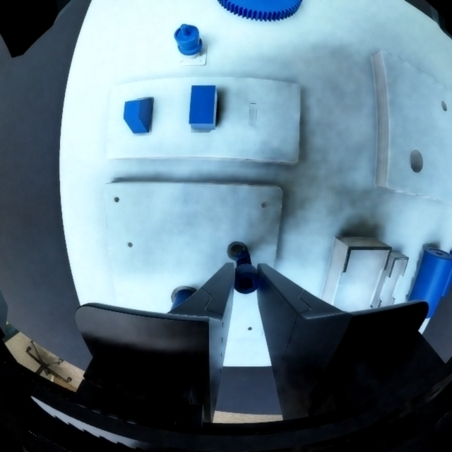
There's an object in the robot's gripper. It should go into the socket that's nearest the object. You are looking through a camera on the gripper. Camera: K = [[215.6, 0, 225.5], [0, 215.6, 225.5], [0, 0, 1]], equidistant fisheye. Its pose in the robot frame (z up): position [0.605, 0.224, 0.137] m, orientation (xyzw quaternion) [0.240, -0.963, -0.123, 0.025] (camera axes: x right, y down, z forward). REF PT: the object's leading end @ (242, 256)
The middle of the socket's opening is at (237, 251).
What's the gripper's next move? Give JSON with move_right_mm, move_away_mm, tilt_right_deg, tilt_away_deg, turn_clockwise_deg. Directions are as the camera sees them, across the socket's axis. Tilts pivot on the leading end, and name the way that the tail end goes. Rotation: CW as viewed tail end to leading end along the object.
{"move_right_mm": -2.7, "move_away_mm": -1.6, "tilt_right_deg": 1, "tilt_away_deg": -5, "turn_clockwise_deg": 0}
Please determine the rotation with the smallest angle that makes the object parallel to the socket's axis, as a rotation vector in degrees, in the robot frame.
[5, 3, 0]
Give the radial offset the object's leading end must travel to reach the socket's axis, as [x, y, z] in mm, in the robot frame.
[3.2, 0.3, 0.0]
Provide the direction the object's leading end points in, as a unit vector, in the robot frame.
[0.04, -0.08, -1.00]
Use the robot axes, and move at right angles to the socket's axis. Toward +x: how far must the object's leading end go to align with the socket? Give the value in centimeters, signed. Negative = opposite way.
0.32
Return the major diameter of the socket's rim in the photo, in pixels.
15
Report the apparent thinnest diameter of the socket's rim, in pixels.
13
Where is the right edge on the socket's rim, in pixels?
(244, 250)
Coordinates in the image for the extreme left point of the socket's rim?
(230, 252)
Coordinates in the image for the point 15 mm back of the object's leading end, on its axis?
(244, 269)
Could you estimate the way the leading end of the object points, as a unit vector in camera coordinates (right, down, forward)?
[0.01, -0.34, 0.94]
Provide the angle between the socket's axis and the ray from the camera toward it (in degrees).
21
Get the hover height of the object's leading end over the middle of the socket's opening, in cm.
0.45
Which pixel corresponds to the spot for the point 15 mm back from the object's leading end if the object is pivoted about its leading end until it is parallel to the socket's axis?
(244, 266)
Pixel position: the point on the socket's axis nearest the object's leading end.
(237, 254)
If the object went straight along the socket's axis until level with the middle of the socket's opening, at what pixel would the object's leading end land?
(242, 253)
